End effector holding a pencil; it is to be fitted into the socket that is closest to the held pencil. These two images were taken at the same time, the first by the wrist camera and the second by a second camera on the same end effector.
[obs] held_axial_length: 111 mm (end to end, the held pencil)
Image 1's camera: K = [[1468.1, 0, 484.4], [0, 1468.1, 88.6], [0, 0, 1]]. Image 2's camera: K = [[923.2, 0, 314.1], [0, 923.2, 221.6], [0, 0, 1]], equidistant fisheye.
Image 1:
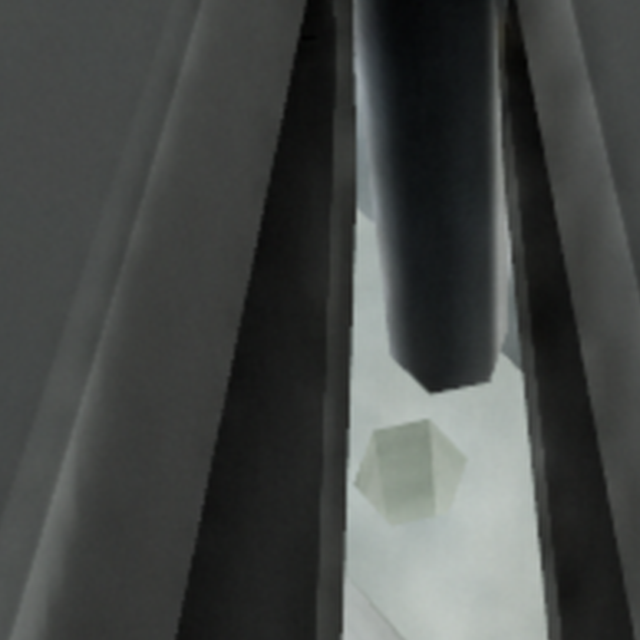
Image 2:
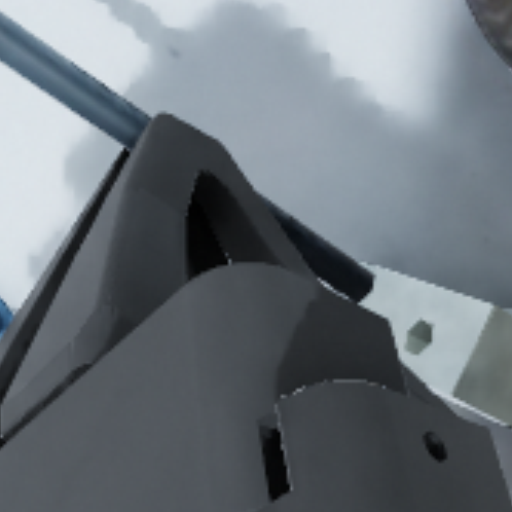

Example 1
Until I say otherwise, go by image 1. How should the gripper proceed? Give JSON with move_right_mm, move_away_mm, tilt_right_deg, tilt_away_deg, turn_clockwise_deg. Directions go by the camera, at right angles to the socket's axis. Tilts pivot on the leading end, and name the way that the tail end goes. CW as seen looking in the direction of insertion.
{"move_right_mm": -3.2, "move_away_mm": -0.4, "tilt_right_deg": 0, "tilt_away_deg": -7, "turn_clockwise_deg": 0}
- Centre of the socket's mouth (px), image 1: (410, 471)
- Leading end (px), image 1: (449, 345)
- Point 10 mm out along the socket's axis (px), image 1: (405, 420)
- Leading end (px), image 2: (362, 287)
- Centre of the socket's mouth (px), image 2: (419, 337)
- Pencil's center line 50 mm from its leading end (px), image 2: (161, 148)
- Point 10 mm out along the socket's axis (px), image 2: (388, 319)
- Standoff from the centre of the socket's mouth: 21 mm
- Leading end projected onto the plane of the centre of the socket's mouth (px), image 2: (429, 327)
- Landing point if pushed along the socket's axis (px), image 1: (453, 462)
